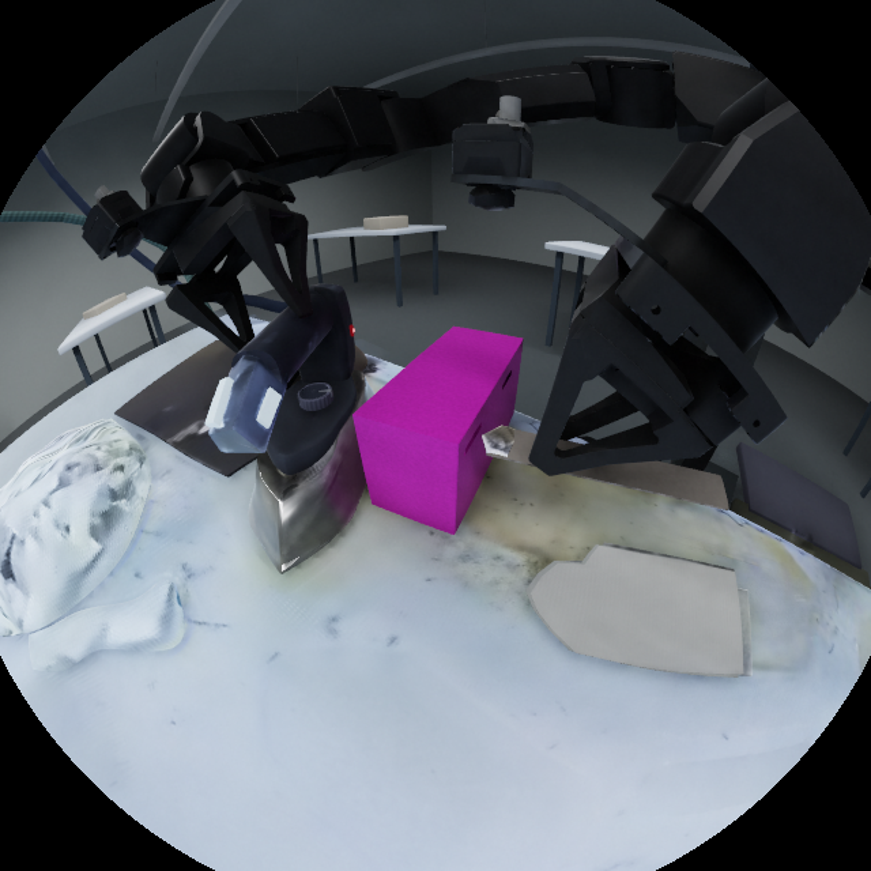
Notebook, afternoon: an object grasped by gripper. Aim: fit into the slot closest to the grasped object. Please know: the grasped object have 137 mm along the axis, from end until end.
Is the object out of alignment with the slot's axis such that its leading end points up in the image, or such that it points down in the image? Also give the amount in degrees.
2° down
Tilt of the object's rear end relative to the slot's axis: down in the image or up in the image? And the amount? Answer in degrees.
2° up
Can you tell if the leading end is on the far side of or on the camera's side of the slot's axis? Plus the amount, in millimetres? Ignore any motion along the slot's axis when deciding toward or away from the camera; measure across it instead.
Hard to tell from this view: probably between 17.0 mm to the camera's side and 3.0 mm to the camera's side. A closer look or another angle would help.
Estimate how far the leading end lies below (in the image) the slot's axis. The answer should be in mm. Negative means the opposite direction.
-1.6
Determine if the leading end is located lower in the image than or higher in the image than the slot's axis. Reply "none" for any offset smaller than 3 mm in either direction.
none
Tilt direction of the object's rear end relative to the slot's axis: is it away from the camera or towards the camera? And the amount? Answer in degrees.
2° towards
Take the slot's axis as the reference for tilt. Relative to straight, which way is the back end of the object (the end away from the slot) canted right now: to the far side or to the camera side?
Camera side
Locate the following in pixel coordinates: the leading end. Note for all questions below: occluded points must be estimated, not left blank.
(481, 436)
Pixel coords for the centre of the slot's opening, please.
(473, 437)
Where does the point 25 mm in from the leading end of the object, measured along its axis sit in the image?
(527, 446)
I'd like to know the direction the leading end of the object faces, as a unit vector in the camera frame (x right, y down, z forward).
[-0.90, -0.21, 0.38]
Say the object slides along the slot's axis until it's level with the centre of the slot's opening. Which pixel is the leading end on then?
(471, 434)
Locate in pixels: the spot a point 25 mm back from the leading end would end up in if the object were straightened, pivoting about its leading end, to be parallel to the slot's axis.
(527, 449)
